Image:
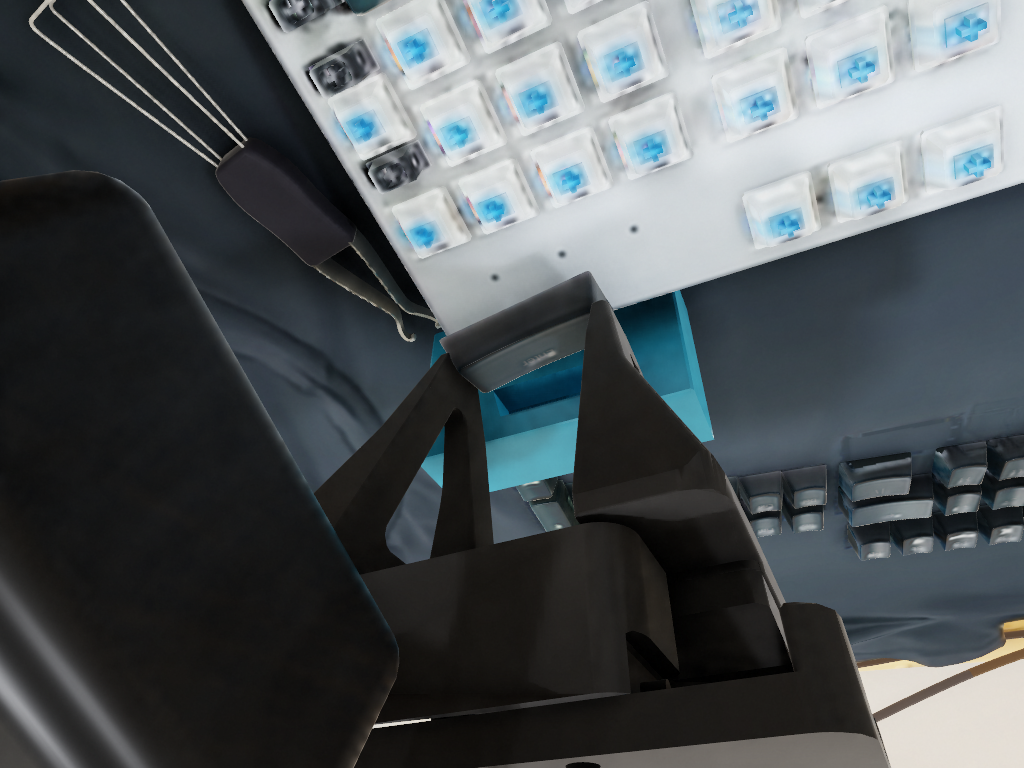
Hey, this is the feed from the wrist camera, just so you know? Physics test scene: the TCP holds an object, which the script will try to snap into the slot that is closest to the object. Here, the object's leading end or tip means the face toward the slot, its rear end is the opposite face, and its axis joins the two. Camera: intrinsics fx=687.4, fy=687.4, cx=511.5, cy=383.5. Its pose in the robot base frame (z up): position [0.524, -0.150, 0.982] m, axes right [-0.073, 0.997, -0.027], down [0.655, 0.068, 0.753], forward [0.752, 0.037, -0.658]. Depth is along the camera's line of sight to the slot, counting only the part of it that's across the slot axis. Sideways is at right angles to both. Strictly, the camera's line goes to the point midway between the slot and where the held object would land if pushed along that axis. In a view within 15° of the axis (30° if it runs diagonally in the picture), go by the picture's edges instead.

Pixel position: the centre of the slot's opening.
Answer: (561, 385)
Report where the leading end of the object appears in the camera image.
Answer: (544, 356)
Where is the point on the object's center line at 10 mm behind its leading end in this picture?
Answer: (528, 337)
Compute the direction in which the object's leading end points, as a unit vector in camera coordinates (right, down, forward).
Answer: [0.44, 0.45, 0.78]
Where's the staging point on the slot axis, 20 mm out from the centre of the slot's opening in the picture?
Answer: (532, 339)
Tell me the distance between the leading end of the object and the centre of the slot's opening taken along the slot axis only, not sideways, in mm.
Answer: 18.0
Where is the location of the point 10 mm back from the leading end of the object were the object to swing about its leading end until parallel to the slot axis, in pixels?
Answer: (528, 331)
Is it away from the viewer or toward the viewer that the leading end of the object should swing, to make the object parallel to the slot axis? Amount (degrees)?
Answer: 10° toward
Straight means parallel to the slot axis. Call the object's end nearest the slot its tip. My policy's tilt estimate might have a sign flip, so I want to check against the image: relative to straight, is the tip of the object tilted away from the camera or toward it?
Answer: The tip is tilted away from the camera.
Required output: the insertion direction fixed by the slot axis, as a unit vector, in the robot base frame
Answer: [0.87, 0.49, 0.00]
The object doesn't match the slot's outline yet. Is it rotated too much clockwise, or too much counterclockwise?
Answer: It's rotated too much counterclockwise.
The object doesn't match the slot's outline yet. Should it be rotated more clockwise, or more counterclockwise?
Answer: It should be rotated more clockwise.
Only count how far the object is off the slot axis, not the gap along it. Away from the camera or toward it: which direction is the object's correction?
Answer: Away from the camera.
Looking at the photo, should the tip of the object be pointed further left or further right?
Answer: It should be pointed further left.
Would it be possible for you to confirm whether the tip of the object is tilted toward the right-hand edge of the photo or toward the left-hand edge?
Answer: It is tilted toward the right-hand edge.
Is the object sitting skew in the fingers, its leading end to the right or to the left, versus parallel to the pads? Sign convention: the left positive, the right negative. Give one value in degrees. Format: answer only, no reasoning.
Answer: 0
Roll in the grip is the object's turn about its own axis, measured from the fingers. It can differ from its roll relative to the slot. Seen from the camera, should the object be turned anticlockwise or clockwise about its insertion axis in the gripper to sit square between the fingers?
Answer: Clockwise
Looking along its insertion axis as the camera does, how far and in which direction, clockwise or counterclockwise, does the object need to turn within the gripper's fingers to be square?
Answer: It needs to turn 7° clockwise in the fingers.
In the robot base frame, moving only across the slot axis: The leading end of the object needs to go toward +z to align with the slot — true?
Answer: No
